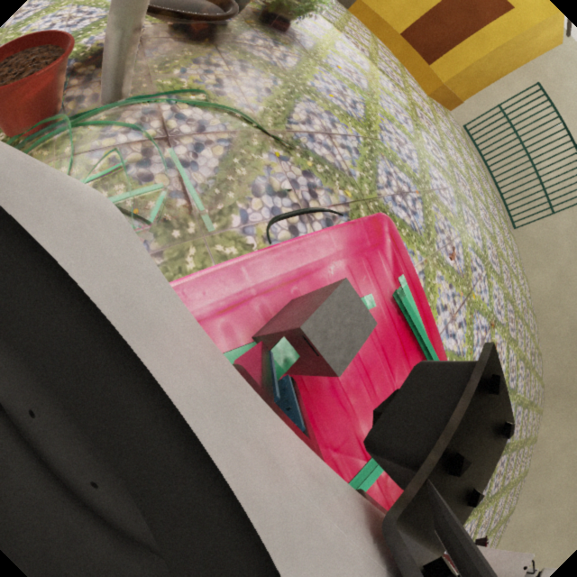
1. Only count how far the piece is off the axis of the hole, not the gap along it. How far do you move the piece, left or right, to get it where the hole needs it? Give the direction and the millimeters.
8 mm right
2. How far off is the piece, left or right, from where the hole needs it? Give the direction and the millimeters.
8 mm left
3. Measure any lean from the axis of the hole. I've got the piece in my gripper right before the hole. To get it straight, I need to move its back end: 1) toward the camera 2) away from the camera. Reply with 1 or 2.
2
